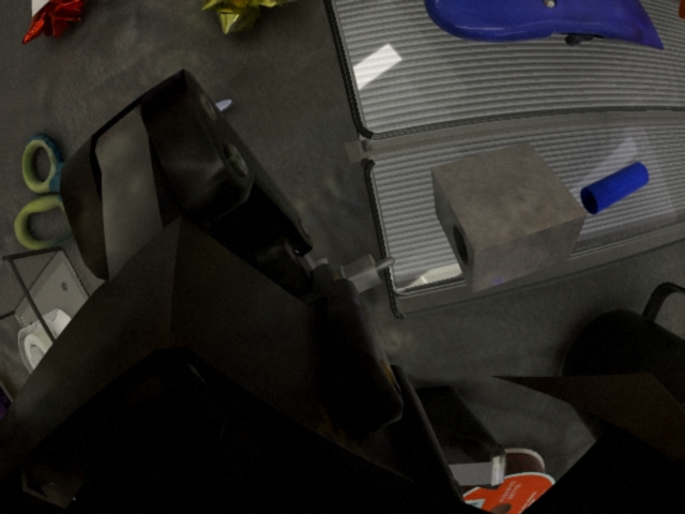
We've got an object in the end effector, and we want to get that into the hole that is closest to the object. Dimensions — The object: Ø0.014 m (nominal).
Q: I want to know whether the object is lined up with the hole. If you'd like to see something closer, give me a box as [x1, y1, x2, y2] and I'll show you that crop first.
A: [320, 180, 500, 360]
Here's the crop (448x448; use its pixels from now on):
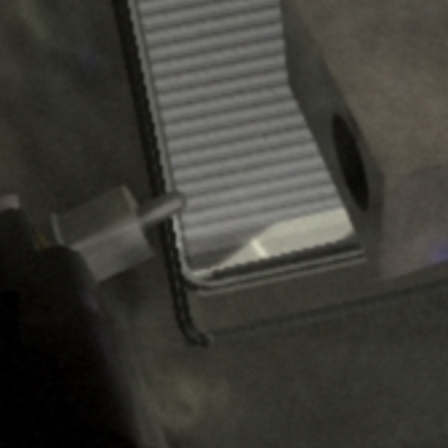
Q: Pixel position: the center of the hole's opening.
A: [350, 162]
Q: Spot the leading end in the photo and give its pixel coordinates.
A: [186, 196]
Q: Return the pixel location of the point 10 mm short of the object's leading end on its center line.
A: [130, 224]
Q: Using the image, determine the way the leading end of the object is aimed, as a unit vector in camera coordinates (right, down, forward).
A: [0.88, -0.44, -0.18]
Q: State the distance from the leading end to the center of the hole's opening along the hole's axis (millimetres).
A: 28
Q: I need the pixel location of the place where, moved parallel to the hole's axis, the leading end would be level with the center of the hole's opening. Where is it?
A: [349, 146]
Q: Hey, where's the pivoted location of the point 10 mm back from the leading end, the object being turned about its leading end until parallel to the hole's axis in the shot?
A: [126, 214]
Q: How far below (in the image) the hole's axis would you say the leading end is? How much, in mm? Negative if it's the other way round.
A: -2
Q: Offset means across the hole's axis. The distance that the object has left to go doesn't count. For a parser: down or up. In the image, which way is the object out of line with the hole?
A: up
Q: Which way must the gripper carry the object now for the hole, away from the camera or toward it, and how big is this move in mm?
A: Away from the camera, 3 mm.
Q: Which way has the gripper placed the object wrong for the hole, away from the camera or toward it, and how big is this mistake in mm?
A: Toward the camera, 3 mm.
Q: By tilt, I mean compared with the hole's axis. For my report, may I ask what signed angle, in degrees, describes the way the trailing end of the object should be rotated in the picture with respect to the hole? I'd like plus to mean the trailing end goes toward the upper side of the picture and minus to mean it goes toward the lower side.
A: +9°
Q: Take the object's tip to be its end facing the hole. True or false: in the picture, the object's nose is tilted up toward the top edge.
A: True
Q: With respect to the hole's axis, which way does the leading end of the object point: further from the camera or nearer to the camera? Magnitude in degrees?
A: 4 degrees nearer
